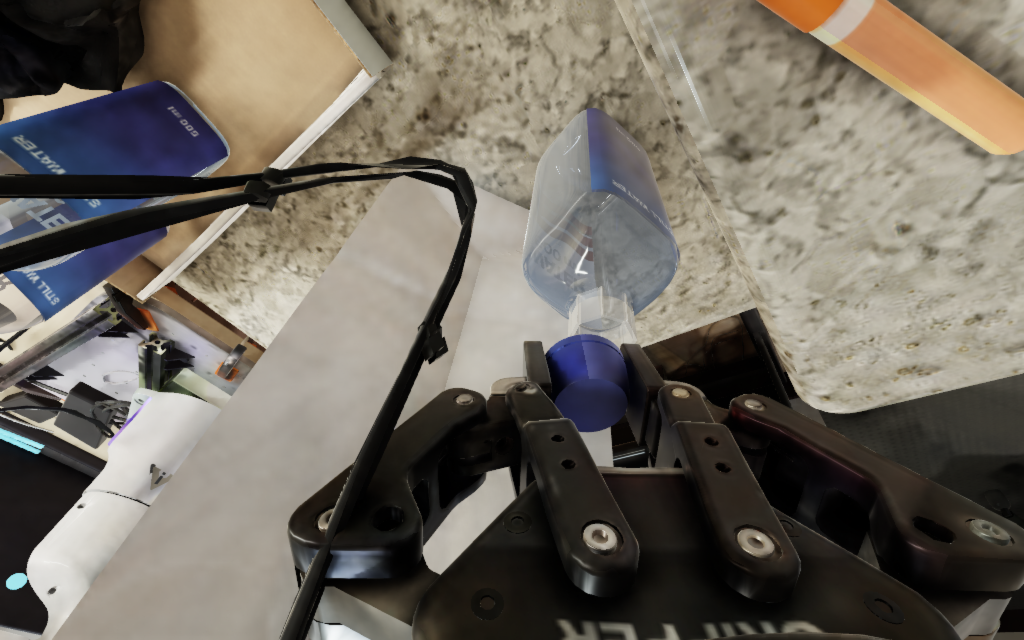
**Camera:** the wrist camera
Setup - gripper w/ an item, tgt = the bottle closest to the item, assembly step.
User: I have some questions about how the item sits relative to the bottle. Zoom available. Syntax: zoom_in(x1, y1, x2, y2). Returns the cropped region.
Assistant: zoom_in(480, 250, 660, 430)
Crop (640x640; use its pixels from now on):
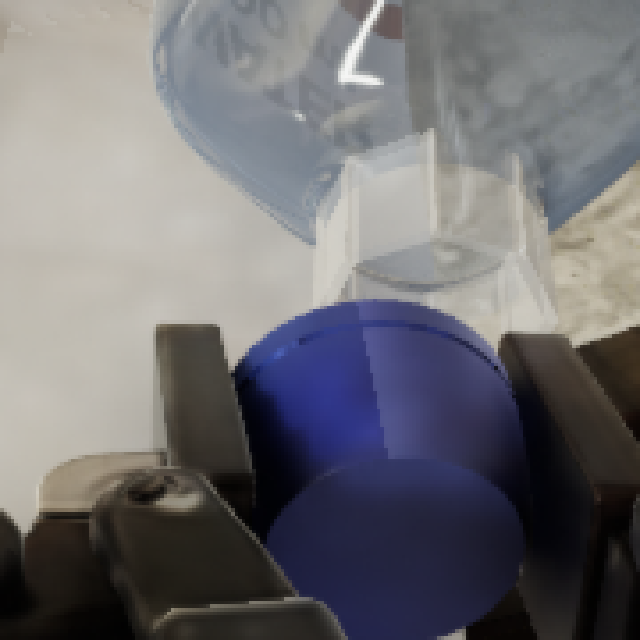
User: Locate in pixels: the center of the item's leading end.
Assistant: x=362, y=414
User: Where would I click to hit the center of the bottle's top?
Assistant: x=434, y=320
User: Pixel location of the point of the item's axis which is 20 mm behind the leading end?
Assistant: x=390, y=546
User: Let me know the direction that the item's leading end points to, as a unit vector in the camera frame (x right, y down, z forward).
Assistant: [0.00, -0.55, 0.84]
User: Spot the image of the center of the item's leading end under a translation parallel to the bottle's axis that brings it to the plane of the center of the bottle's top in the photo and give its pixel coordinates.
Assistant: x=362, y=352
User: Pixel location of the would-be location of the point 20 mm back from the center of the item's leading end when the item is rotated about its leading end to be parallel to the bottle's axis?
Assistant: x=361, y=566
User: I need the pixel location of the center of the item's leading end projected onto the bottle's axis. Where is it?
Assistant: x=437, y=383
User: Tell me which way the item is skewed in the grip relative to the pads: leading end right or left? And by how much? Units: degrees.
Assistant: 0°
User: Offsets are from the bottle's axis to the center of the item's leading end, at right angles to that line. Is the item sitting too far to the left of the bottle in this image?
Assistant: Yes
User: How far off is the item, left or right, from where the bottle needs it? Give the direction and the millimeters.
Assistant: 7.9 mm left
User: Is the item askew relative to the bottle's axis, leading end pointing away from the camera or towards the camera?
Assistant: Away
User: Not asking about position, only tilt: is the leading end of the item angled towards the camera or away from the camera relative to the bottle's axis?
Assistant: Away
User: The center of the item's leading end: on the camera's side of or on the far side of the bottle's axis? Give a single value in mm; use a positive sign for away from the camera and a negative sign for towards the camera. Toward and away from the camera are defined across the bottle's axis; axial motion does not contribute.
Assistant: 4.9
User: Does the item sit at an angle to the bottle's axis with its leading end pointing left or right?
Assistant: Left
